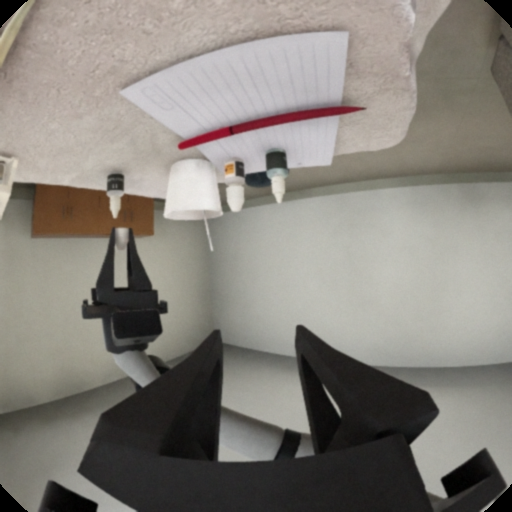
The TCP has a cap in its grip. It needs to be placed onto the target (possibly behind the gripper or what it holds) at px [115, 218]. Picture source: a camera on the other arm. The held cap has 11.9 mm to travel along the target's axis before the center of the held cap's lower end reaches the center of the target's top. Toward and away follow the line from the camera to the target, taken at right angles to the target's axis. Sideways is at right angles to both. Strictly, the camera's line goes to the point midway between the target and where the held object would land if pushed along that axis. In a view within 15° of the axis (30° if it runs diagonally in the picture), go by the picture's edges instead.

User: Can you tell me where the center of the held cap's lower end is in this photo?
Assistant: (121, 228)
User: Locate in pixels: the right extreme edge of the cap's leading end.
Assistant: (128, 228)
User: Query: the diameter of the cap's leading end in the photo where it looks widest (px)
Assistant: 15 px
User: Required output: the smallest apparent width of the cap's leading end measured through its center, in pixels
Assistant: 2 px
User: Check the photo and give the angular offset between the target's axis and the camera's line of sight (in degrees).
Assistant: 80 degrees
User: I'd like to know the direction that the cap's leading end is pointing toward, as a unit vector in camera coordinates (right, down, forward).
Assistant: [-0.05, -1.00, 0.01]
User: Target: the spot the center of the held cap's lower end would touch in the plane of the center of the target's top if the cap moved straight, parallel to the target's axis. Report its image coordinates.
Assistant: (121, 219)
